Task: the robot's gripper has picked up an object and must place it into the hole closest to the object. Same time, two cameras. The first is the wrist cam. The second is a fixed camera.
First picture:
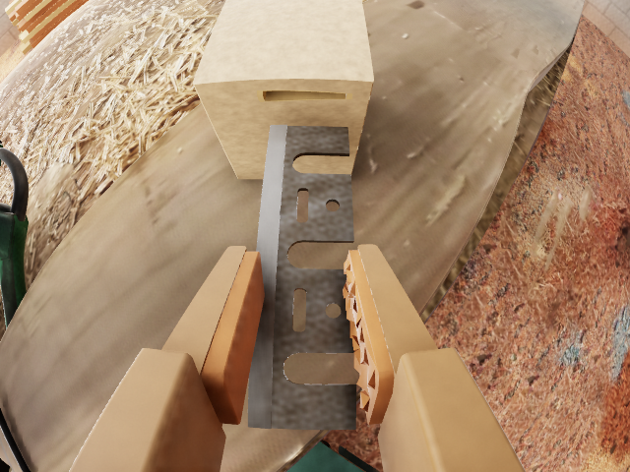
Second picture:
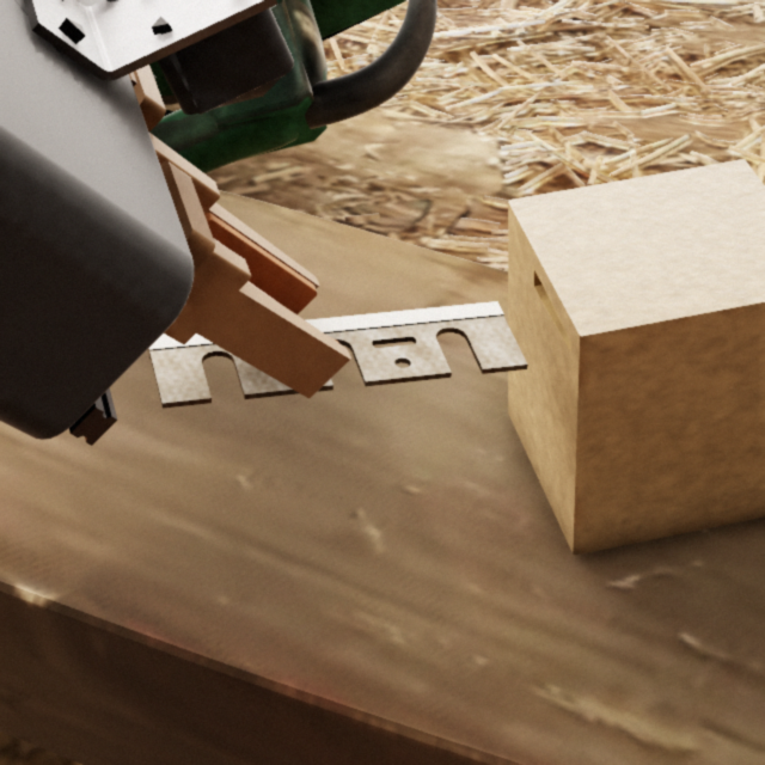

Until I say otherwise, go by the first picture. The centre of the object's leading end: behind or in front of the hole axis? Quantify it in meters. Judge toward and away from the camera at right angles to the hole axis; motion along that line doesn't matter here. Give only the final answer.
Behind, 0.0041 m
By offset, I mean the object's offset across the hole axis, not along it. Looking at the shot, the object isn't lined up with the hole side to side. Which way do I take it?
Left
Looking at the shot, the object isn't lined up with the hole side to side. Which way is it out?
Right
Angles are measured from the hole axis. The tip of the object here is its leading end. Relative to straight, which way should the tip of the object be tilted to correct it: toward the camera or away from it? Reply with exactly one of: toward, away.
toward
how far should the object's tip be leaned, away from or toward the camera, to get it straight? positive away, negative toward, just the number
-6°
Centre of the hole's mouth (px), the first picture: (304, 95)
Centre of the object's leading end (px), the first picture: (308, 127)
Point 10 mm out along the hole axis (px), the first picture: (303, 119)
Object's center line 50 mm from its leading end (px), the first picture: (304, 286)
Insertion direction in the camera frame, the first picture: [0.02, -0.96, 0.28]
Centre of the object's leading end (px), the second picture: (512, 335)
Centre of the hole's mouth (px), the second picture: (550, 309)
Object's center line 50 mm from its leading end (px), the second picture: (303, 356)
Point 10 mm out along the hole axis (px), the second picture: (510, 317)
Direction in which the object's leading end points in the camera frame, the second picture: [0.97, -0.10, 0.23]
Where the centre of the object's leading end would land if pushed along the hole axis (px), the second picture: (552, 327)
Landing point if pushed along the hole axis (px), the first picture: (309, 104)
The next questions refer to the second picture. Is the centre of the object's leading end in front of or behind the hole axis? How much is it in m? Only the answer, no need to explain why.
Behind, 0.0013 m
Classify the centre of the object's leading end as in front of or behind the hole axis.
Behind
